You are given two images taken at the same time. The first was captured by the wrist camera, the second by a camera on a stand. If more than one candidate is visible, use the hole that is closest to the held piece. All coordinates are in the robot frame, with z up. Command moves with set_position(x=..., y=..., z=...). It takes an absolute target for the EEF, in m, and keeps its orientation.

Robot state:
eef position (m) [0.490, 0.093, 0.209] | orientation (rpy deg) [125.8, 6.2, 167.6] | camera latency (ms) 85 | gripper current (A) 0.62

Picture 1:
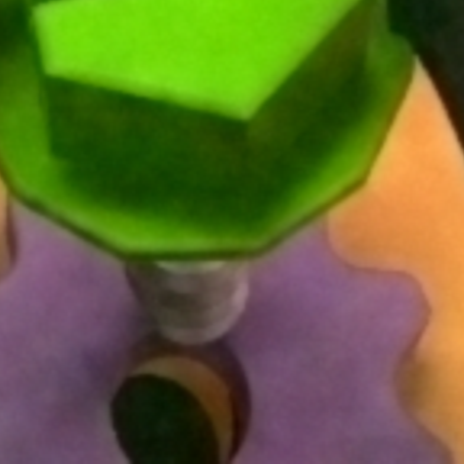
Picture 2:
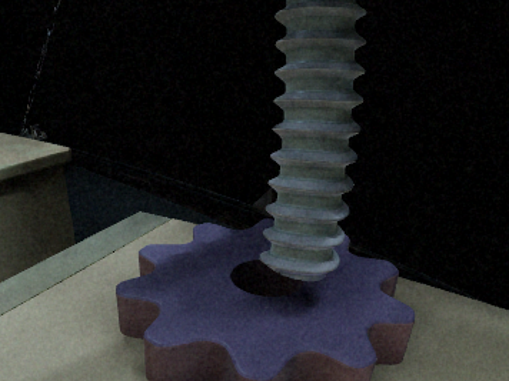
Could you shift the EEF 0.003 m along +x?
set_position(x=0.493, y=0.093, z=0.209)
